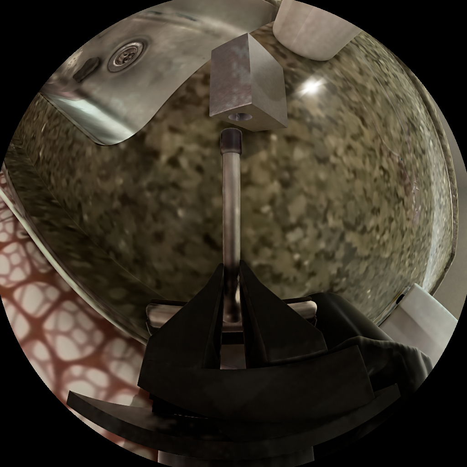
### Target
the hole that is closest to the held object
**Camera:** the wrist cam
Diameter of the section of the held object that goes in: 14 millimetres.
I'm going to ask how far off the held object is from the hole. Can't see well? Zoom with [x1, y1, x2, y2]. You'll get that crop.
[160, 80, 300, 220]
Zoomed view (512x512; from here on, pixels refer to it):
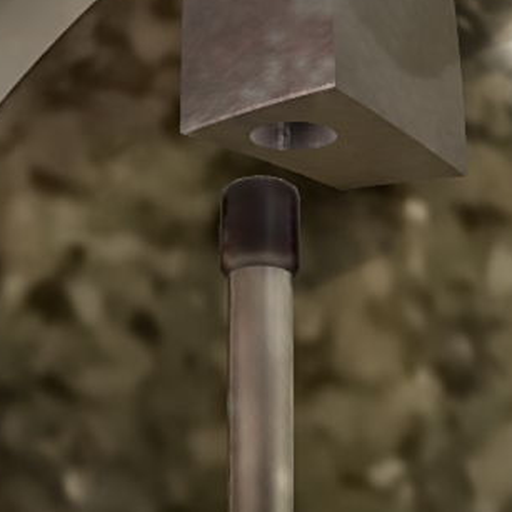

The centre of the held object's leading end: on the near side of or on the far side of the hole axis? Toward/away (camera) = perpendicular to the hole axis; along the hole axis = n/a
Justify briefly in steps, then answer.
Leading end at (259, 190), hole at (293, 136)
Gap along the axis ≈ 9.0 mm
Pushed straight in, it lands at (259, 146)
Its miss has a component of 9.6 px to the far side
Scale that way ≈ 1.83 px/mm
Offset = 9.6 / 1.83 = 5.2 mm
Answer: far side

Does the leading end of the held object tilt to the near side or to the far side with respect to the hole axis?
far side

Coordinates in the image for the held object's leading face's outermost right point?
(299, 190)

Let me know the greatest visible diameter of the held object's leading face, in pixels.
79 px

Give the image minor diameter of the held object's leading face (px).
34 px

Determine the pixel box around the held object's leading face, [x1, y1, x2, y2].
[220, 173, 299, 206]

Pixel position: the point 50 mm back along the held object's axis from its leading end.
(260, 462)

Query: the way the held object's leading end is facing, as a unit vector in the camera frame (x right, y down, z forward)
[0.00, -0.99, -0.13]

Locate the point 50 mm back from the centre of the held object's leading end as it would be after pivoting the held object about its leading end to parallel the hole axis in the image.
(262, 458)
